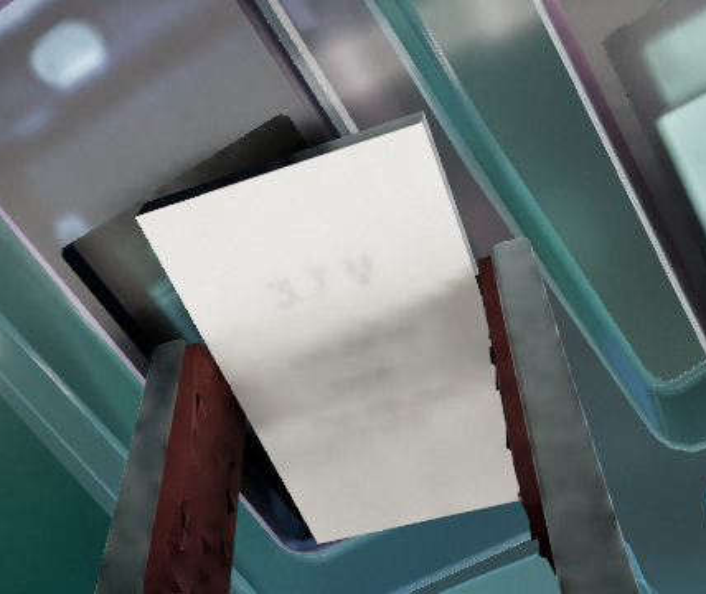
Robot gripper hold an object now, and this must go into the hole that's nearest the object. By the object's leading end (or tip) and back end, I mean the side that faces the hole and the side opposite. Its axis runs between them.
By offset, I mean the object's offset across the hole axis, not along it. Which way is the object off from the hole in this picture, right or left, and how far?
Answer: Right, 11.0 mm
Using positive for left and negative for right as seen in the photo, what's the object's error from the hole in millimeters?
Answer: -11.0 mm
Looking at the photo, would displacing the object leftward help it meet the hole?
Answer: Yes
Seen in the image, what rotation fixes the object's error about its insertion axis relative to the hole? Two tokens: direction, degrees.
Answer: anticlockwise 11.5
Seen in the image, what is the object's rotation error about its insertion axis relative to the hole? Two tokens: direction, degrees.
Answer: clockwise 11.5
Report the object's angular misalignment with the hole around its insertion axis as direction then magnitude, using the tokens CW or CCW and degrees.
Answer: CW 11.5
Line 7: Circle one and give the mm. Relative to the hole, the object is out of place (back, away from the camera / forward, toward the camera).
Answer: Forward, toward the camera, 6.8 mm
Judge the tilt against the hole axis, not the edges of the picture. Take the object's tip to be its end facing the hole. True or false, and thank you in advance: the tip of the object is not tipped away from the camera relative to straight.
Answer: True
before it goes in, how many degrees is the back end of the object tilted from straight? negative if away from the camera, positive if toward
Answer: -5.1°
